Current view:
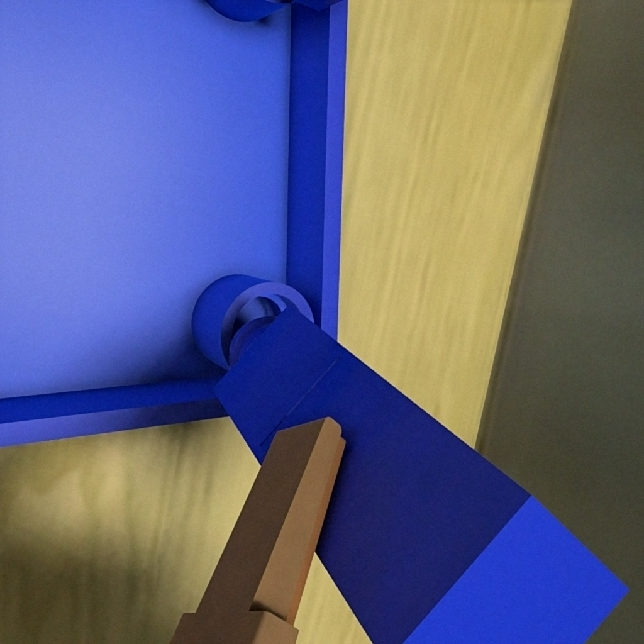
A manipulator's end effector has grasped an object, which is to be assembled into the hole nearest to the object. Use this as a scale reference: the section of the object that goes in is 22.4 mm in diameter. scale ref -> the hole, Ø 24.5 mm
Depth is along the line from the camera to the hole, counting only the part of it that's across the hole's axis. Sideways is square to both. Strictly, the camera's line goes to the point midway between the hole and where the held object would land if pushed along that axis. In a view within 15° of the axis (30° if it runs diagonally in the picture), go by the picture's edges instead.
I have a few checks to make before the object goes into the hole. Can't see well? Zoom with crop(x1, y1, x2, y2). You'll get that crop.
crop(60, 200, 440, 580)
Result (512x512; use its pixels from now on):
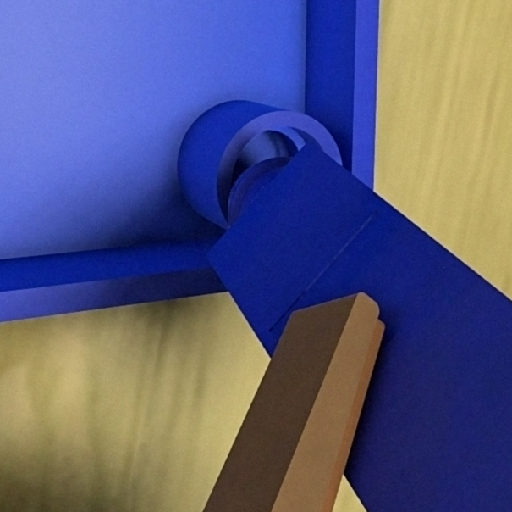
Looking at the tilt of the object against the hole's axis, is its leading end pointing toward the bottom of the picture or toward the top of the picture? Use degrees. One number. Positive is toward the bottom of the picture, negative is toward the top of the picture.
-10
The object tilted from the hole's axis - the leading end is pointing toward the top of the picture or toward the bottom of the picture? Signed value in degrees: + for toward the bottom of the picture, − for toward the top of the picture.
-10
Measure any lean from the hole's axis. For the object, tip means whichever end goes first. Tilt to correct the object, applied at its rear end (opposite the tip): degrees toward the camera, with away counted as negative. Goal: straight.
-4°
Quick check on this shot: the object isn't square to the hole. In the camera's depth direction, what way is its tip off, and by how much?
Away from the camera, 4°
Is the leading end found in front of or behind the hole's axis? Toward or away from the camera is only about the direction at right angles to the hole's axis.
in front
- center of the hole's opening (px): [281, 180]
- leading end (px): [272, 200]
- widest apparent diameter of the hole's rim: 109 px
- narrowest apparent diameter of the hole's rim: 95 px
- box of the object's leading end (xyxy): [227, 157, 315, 243]
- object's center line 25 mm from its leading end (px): [309, 241]
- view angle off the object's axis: 26 degrees
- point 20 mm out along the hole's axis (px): [323, 196]
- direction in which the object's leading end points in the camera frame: [-0.37, -0.28, 0.89]
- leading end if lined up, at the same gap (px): [289, 183]
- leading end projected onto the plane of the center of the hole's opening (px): [264, 197]
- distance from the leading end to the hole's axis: 0.006 m
